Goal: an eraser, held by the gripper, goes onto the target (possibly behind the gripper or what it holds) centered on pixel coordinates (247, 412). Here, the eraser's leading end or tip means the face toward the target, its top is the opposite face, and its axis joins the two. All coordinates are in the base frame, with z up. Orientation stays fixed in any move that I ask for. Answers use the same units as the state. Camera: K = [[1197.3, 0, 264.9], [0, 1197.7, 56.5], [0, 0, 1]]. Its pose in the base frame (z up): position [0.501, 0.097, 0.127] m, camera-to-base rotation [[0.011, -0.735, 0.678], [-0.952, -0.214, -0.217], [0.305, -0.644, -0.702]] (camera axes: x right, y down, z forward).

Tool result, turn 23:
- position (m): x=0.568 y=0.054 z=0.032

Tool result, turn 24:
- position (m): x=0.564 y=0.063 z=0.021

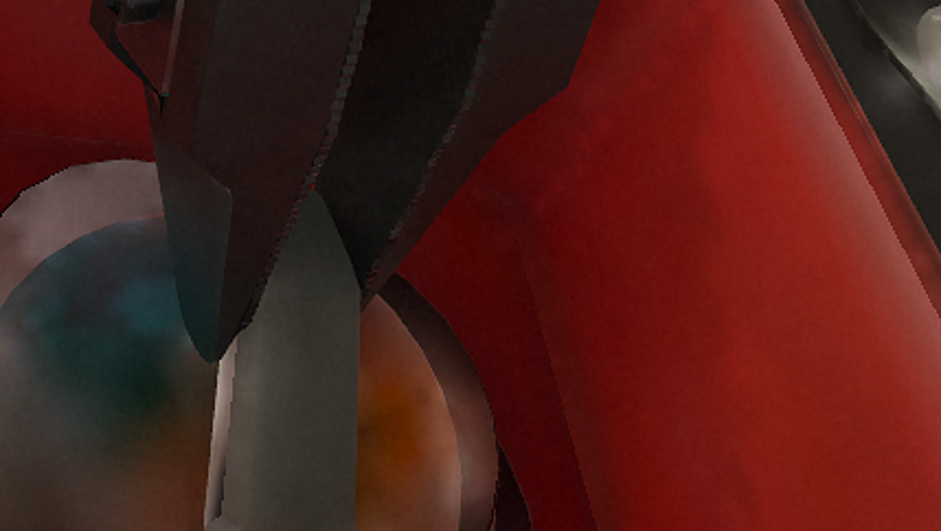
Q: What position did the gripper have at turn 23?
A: x=0.568 y=0.054 z=0.032
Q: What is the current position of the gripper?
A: x=0.564 y=0.063 z=0.021
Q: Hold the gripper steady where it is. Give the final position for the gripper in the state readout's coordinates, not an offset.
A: x=0.564 y=0.063 z=0.021
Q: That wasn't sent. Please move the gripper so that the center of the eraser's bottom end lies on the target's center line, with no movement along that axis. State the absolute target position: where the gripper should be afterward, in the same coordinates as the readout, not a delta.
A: x=0.564 y=0.063 z=0.021
